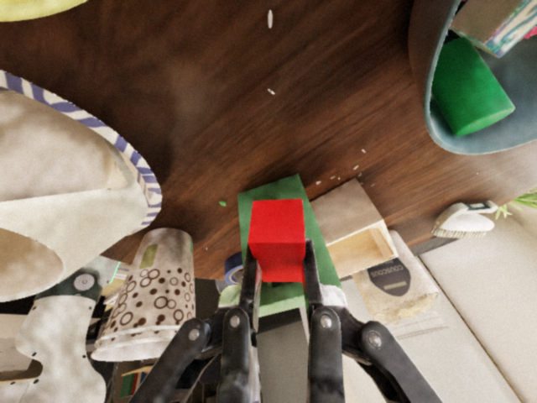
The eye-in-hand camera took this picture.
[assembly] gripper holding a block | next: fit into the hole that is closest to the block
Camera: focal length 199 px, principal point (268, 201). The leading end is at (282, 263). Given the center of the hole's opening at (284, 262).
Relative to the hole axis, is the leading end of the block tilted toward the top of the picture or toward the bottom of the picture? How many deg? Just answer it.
1° down
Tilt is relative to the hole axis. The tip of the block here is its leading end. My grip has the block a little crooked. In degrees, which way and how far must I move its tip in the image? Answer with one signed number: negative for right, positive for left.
-11°
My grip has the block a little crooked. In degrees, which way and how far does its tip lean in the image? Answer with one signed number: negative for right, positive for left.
11°
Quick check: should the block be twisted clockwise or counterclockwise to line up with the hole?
counterclockwise
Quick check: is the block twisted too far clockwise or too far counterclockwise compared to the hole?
clockwise
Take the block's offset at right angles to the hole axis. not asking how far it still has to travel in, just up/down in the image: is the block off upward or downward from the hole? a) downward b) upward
a
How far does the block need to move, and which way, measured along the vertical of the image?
4.3 mm toward the top
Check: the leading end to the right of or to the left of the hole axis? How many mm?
0.6 mm right
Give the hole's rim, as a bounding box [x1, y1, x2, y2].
[262, 238, 311, 289]
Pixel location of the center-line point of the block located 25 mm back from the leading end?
(280, 248)
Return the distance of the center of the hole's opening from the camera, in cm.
17.0 cm
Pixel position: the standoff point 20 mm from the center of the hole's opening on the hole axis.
(278, 252)
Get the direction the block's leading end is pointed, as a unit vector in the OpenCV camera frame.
[0.11, 0.64, 0.76]
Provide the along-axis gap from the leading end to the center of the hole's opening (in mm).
9.4
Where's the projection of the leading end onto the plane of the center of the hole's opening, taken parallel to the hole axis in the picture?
(285, 267)
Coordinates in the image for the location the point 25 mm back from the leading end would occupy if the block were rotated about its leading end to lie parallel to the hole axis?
(273, 249)
